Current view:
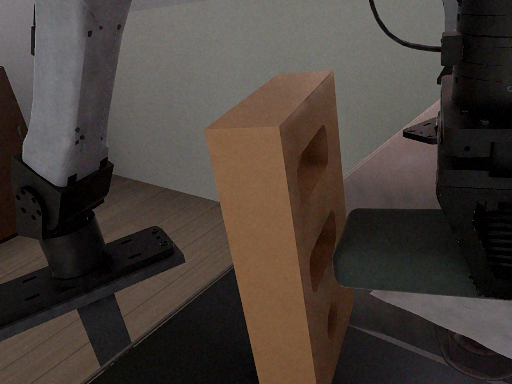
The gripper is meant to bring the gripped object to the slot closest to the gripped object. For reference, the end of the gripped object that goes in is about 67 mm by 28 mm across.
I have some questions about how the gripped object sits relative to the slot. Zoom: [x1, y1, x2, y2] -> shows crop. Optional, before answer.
[222, 94, 512, 384]
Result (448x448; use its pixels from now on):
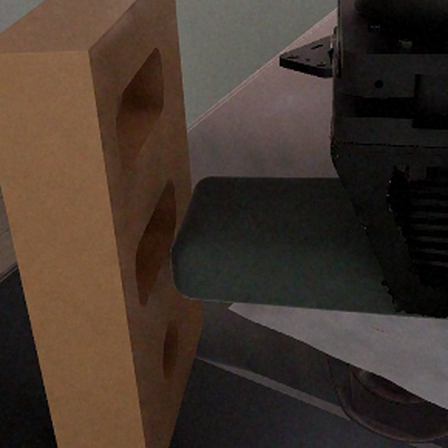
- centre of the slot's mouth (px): [157, 238]
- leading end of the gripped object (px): [183, 232]
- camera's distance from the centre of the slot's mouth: 31.0 cm
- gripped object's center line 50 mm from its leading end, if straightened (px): [305, 241]
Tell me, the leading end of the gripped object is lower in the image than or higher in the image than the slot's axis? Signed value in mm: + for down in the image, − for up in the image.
-3.1
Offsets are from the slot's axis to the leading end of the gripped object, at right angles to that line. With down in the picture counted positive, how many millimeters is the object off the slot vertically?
-3.1 mm
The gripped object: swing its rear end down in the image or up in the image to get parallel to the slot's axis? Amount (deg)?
down, 1°
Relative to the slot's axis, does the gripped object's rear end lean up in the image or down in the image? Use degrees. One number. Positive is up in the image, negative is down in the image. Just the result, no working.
1
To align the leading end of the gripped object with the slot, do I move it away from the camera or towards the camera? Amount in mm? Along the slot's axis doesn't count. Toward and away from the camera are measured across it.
Can't tell exactly from this view: somewhere between 7.0 mm towards and 5.0 mm away. I'd look again from closer, or from another side.
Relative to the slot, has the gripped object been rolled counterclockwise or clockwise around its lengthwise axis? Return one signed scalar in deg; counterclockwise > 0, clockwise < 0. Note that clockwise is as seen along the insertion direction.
-1
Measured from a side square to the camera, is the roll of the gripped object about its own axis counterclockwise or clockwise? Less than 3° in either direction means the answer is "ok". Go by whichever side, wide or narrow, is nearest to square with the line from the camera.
counterclockwise
